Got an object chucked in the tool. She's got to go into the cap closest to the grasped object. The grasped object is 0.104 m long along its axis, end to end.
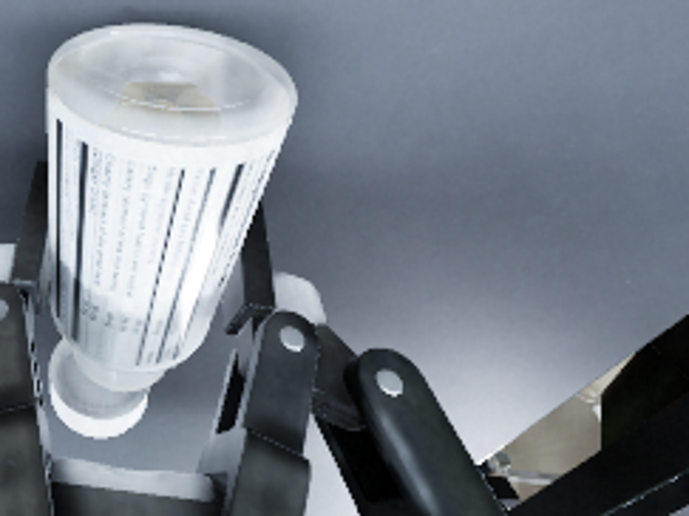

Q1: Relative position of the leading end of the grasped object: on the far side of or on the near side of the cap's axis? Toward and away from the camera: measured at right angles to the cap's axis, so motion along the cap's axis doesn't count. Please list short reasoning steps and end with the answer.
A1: Leading end at [121, 342], cap at [100, 367]
Gap along the axis ≈ 22.2 mm
Pushed straight in, it lands at [115, 377]
Its miss has a component of 6.6 px to the near side
Scale that way ≈ 2.37 px/mm
Offset = 6.6 / 2.37 = 2.8 mm
So: near side

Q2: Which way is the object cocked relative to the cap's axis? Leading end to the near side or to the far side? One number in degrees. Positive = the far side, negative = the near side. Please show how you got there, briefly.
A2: If it were straight, the object would be seen about 35° from end-on
It's seen about 31° from end-on
Its tail end leans 35 - 31 = 4° to the near side, so its leading end points to the far side
So: 4

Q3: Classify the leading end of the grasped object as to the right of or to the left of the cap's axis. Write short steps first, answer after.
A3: Leading end at [121, 342], cap at [100, 367]
Gap along the axis ≈ 22.2 mm
Pushed straight in, it lands at [115, 377]
Its miss has a component of 16.2 px right
Scale that way ≈ 2.59 px/mm
Offset = 16.2 / 2.59 = 6.3 mm
So: right
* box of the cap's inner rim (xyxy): [55, 329, 145, 413]
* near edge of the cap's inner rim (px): [93, 412]
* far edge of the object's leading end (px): [126, 302]
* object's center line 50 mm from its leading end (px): [138, 246]
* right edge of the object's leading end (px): [170, 351]
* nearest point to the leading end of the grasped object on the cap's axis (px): [105, 333]
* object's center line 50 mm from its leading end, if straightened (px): [138, 238]
